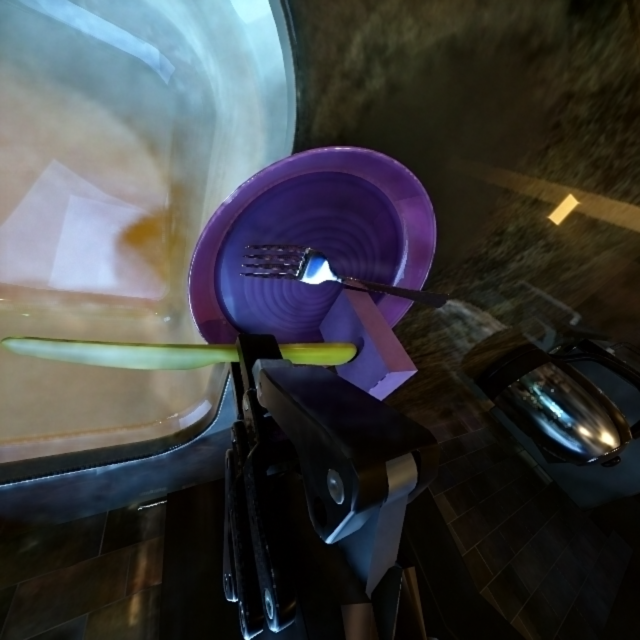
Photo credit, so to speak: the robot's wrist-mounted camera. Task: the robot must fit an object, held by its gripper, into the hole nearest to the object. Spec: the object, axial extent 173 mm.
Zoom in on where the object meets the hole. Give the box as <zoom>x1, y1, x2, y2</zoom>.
<zoom>250, 270, 400, 420</zoom>
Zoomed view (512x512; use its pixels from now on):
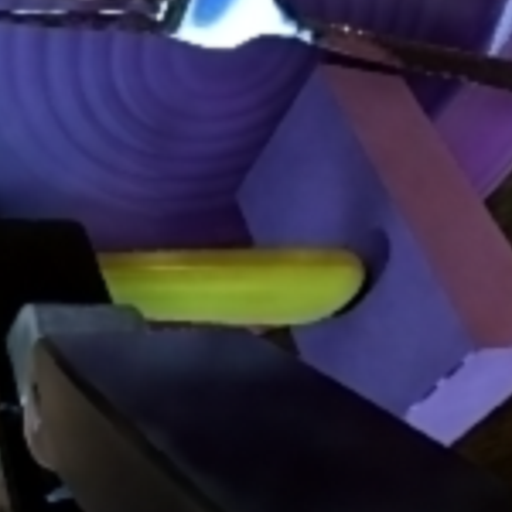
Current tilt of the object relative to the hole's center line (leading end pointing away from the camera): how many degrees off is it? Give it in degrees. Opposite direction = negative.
-1
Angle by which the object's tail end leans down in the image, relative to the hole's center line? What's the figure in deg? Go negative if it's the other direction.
-1
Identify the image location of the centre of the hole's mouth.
[354, 271]
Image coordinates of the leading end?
[354, 287]
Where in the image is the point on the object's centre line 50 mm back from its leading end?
[145, 284]
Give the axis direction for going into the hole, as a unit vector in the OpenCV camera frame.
[0.85, 0.07, 0.52]
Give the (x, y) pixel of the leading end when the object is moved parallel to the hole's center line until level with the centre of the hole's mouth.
[359, 287]
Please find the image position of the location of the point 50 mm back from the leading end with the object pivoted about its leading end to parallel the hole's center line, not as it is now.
[147, 289]
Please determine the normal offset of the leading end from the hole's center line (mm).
3.7 mm
